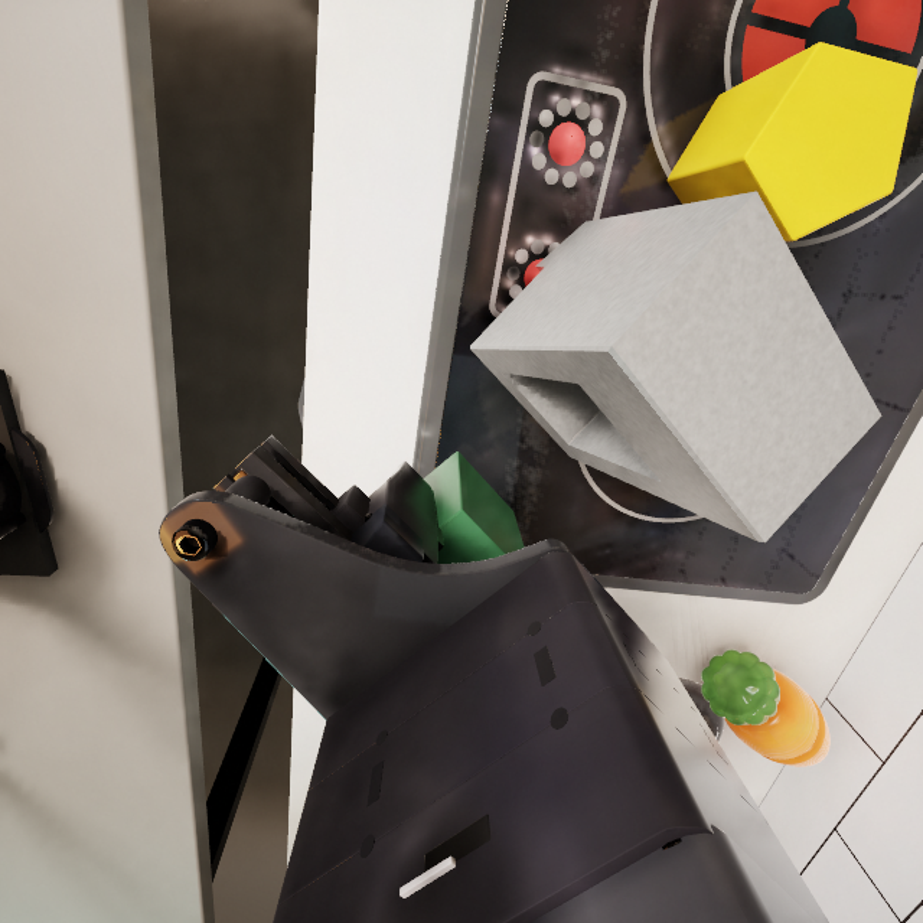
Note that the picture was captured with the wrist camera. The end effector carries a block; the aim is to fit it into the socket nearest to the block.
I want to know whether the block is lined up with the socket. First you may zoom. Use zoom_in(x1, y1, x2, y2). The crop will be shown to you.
zoom_in(340, 190, 770, 620)
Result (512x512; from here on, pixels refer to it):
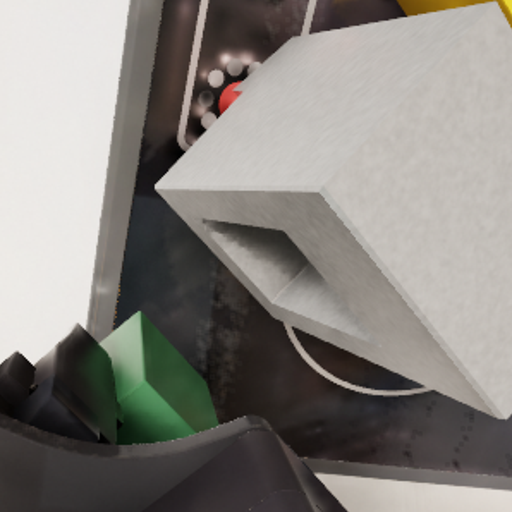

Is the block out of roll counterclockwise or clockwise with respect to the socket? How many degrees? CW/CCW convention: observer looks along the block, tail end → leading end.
4° counterclockwise

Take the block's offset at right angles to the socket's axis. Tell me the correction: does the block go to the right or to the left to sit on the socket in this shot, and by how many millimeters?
To the left, 1 millimeter

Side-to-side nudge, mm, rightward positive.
-1 mm

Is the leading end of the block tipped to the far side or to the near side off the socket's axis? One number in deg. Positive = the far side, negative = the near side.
-12

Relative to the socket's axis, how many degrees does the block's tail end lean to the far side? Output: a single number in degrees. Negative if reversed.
12

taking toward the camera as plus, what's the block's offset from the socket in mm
-3 mm

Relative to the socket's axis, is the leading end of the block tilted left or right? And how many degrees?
9° right

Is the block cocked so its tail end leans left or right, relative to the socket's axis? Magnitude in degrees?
9° left
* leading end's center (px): (181, 381)
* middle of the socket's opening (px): (276, 274)
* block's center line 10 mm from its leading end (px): (145, 409)
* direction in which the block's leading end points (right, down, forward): [0.76, -0.62, -0.20]
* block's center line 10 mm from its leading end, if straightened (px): (149, 415)
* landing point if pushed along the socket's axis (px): (276, 279)
